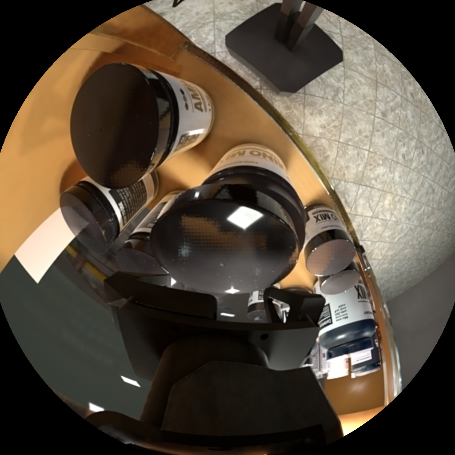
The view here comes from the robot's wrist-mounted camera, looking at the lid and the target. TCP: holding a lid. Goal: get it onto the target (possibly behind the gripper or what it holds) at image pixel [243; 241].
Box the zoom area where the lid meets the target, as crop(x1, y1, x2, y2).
crop(130, 120, 370, 360)
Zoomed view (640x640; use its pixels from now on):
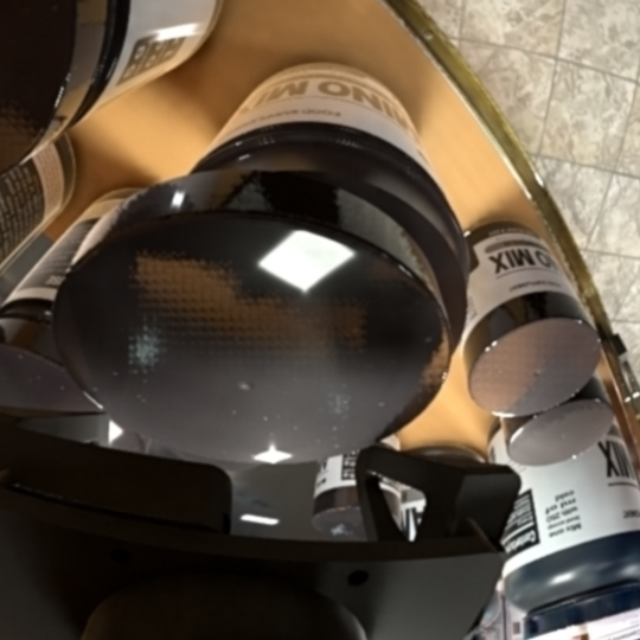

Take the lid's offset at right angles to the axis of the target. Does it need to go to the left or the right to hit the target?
right

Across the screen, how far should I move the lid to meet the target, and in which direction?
16.1 mm to the right

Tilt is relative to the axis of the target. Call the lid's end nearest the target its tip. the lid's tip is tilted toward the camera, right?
yes

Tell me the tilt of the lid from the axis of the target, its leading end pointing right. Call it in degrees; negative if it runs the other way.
-6

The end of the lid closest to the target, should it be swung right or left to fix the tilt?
It should be swung right.
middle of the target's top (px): (302, 325)
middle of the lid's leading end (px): (251, 336)
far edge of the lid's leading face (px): (238, 423)
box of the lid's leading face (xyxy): [71, 169, 439, 425]
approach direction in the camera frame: [0.17, -0.61, 0.77]
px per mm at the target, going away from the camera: 2.1
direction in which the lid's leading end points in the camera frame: [0.07, -0.69, 0.72]
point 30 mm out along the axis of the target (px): (292, 392)
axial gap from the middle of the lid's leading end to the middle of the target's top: 10.2 mm
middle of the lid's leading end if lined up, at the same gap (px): (299, 346)
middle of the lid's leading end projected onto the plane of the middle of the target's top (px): (256, 315)
